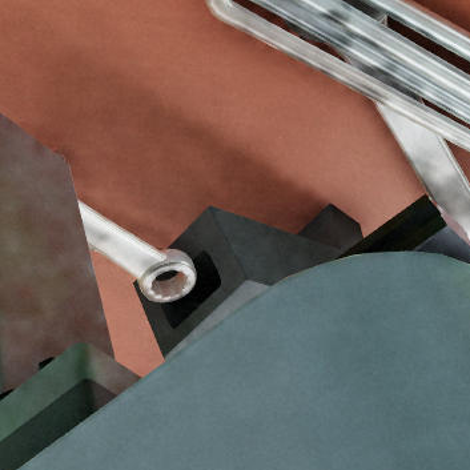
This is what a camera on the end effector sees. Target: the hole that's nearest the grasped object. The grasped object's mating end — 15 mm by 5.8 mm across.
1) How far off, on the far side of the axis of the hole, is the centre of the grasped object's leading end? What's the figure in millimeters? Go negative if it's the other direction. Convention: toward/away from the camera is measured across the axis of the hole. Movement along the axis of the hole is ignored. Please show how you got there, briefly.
Leading end at (185, 287), hole at (189, 289)
Gap along the axis ≈ 1.5 mm
Pushed straight in, it lands at (189, 288)
Its miss has a component of 0.1 px further from the camera
Scale that way ≈ 2.77 px/mm
Offset = 0.1 / 2.77 = 0.0 mm
=> 0.0

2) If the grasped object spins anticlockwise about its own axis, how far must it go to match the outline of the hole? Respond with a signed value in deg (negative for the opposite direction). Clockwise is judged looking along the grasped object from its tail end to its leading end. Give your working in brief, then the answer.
Across its leading end, its midline runs from (172, 297) to (197, 277)
Matched to the hole, that would run from (172, 297) to (198, 277)
So it's rolled about 1° anticlockwise
=> -1

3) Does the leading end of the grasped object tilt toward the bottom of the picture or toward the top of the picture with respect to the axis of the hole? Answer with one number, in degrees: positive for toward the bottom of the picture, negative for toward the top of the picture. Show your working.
Leading end at (185, 287)
30 mm back along its center line: (107, 238)
If it were straight, that would be at (98, 264)
The difference has a component of 27.4 px toward the top of the picture
At about 4.14 px/mm, that's 27.4 / 4.14 = 6.6 mm
Its tail end leans asin(6.6 / 30) = 13° that way, so its leading end points toward the bottom of the picture
=> 13

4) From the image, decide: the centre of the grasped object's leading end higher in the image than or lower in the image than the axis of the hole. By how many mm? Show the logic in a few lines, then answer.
Leading end at (185, 287), hole at (189, 289)
Gap along the axis ≈ 1.5 mm
Pushed straight in, it lands at (189, 288)
Its miss has a component of 0.9 px toward the top of the picture
Scale that way ≈ 3.9 px/mm
Offset = 0.9 / 3.9 = 0.2 mm
=> 0.2 mm higher

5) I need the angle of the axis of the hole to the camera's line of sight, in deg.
45
